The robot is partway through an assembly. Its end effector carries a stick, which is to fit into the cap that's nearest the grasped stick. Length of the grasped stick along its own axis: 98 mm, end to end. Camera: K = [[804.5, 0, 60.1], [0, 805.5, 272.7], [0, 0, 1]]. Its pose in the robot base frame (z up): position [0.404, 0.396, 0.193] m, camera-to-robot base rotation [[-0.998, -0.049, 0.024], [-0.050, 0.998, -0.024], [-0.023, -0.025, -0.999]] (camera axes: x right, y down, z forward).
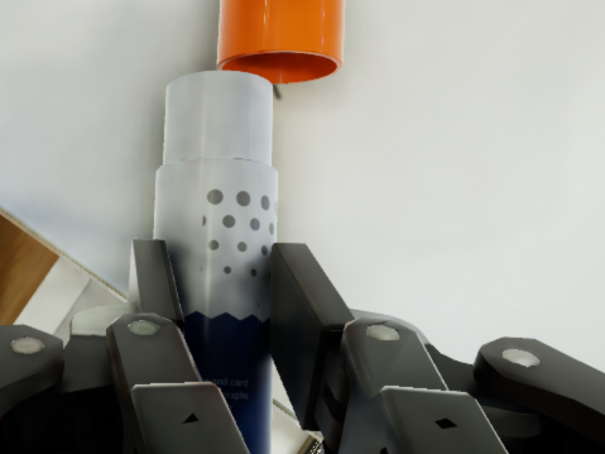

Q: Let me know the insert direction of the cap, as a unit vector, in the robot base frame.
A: [0.00, -1.00, 0.00]
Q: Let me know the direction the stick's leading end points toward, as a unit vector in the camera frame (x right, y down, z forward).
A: [0.06, -0.99, 0.13]
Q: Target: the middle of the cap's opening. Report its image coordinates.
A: (278, 68)
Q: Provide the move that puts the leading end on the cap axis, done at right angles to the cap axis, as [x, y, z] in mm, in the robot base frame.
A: [-12.6, 0.0, 2.2]
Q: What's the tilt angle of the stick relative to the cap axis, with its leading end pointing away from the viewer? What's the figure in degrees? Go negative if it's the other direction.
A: +6
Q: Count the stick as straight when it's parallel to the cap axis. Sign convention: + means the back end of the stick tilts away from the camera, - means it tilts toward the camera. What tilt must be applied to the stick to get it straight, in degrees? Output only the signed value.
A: +6
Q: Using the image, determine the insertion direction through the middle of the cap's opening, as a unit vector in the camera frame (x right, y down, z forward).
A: [0.05, -1.00, 0.02]
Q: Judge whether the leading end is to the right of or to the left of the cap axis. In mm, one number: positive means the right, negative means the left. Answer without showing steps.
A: -13
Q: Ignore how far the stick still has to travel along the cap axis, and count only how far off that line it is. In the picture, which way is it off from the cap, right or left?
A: left
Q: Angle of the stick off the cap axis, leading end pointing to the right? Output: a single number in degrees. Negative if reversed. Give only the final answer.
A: -1
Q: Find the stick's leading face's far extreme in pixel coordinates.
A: (220, 107)
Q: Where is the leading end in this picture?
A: (219, 90)
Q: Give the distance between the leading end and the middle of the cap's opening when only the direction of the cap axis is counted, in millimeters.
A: 5 mm
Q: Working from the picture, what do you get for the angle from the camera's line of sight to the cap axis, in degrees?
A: 74 degrees
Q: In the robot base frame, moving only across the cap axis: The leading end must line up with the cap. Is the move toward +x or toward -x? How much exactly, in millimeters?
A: -x, 13 mm
